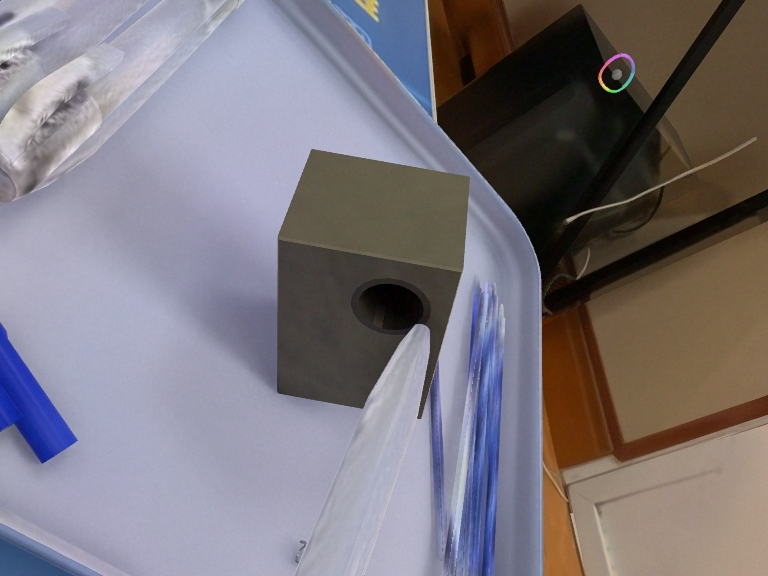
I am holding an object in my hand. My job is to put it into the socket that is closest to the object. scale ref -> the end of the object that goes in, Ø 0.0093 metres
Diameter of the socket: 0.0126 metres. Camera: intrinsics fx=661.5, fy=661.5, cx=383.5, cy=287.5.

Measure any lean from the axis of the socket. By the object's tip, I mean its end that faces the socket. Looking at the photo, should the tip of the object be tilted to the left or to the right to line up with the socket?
To the left.

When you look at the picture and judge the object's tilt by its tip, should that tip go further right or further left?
The tip should go further left.

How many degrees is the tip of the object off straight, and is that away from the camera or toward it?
7°, toward the camera

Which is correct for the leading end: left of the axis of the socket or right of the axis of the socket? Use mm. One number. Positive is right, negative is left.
+6.5

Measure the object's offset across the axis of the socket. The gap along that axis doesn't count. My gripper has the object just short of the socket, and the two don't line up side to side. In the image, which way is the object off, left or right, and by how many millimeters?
Right, 6.5 mm

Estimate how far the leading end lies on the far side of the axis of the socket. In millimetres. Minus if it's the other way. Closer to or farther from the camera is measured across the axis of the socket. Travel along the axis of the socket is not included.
+3.9

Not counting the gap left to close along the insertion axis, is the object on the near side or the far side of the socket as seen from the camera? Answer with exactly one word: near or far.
far
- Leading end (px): (421, 329)
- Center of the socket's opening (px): (390, 307)
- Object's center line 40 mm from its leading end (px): (348, 524)

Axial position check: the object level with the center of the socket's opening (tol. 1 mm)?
Yes
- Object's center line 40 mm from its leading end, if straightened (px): (397, 524)
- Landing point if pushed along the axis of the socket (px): (422, 326)
